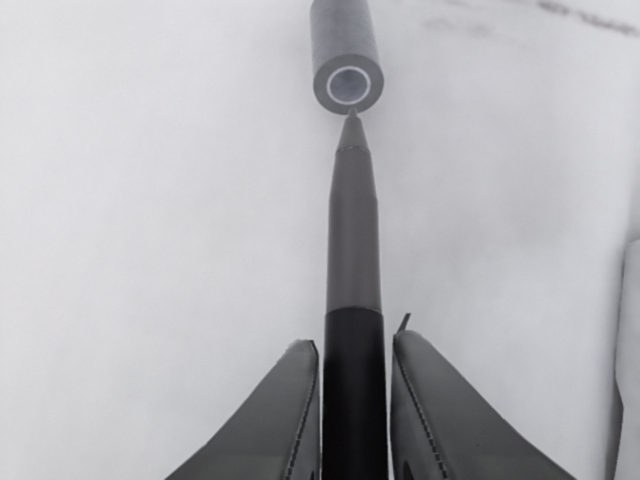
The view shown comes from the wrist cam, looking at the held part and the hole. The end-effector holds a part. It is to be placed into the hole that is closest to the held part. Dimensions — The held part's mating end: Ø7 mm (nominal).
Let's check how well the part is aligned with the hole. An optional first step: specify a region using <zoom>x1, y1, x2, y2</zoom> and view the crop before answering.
<zoom>210, 0, 460, 250</zoom>
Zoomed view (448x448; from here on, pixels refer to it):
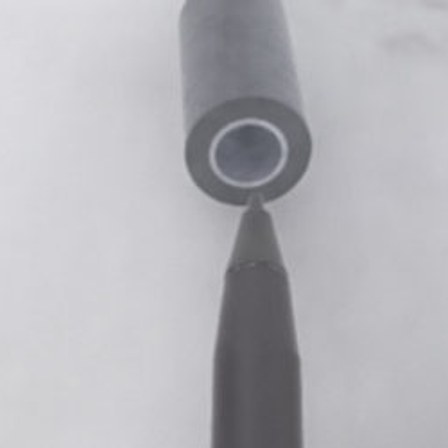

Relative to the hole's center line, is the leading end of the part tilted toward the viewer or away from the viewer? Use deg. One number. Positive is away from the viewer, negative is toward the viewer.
-14

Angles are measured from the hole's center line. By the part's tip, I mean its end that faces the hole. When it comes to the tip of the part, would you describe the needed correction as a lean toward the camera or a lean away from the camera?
Away

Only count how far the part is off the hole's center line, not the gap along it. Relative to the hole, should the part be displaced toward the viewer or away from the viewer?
Away from the viewer

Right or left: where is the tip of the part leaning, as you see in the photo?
right

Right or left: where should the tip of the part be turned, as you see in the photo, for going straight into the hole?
left
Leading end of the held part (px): (255, 193)
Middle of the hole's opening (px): (248, 154)
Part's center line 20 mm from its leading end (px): (256, 348)
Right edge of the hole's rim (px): (281, 149)
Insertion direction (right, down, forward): [-0.04, -0.76, 0.65]
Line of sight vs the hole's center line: 34°
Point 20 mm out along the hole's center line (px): (261, 260)
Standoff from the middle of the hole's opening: 11.8 mm
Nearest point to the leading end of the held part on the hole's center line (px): (255, 213)
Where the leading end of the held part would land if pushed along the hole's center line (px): (248, 133)
